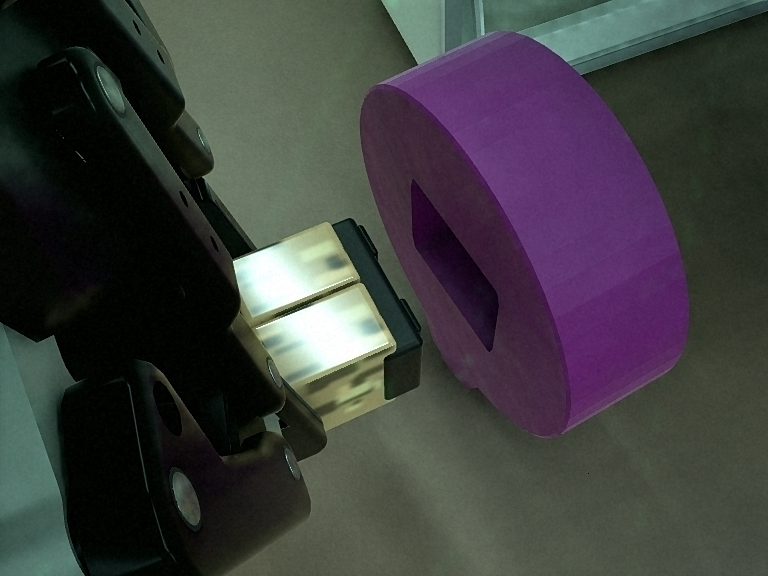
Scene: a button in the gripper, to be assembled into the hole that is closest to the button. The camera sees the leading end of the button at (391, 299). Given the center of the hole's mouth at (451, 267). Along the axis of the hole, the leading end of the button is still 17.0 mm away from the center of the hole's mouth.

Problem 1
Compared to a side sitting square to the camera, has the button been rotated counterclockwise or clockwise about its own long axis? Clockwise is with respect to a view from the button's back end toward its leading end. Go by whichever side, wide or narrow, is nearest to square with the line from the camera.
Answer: counterclockwise
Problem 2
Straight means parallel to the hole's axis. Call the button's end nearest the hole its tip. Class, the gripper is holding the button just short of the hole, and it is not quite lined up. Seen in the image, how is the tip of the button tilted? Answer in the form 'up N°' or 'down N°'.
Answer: down 4.3°
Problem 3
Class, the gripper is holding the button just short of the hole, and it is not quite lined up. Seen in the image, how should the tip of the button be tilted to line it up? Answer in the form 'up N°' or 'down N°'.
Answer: up 4.3°
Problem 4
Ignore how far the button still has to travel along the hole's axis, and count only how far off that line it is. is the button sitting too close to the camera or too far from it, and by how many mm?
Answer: too close to the camera, 3.0 mm
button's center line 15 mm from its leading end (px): (331, 325)
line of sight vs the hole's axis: 73.5°
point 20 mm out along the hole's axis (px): (378, 306)
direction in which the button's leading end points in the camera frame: [0.90, -0.38, 0.21]
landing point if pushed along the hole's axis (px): (455, 266)
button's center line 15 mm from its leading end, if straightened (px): (333, 329)
